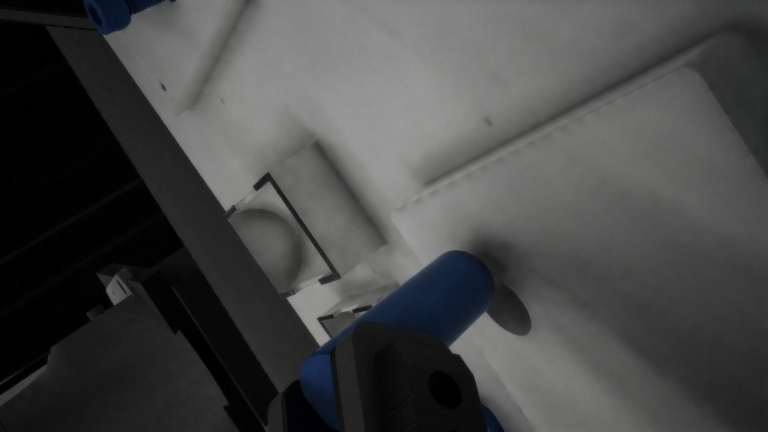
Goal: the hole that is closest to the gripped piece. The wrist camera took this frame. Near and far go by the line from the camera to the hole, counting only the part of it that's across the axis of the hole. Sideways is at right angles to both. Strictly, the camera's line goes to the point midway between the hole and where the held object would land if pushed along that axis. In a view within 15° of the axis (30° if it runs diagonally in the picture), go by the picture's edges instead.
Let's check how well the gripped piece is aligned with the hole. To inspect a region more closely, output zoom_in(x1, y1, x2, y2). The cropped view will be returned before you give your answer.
zoom_in(360, 140, 580, 360)
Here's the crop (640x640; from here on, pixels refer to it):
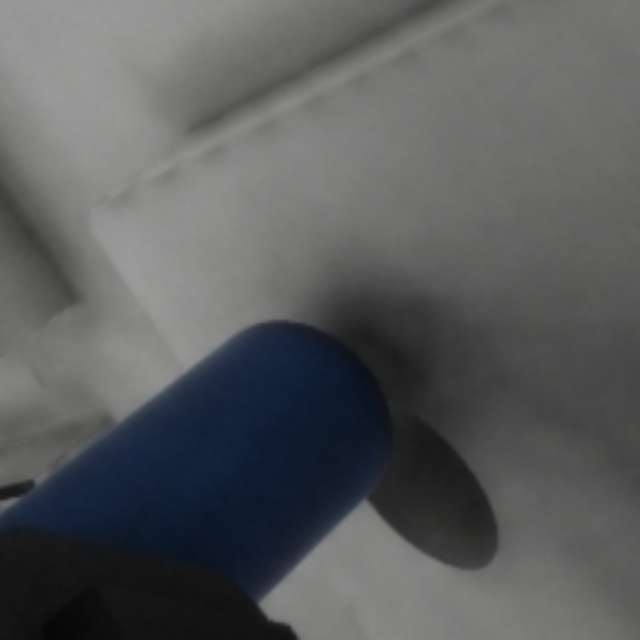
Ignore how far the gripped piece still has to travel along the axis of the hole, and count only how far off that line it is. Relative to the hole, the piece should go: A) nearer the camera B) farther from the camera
B
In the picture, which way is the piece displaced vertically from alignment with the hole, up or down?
Up
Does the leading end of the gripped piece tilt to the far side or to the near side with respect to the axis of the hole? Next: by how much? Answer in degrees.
Far side, 27°
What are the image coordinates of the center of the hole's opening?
[414, 484]
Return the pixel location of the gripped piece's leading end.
[300, 414]
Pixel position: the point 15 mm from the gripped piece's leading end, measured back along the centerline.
[209, 494]
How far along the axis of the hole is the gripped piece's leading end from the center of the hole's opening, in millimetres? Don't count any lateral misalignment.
7 mm
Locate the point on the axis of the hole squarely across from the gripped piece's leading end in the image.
[355, 536]
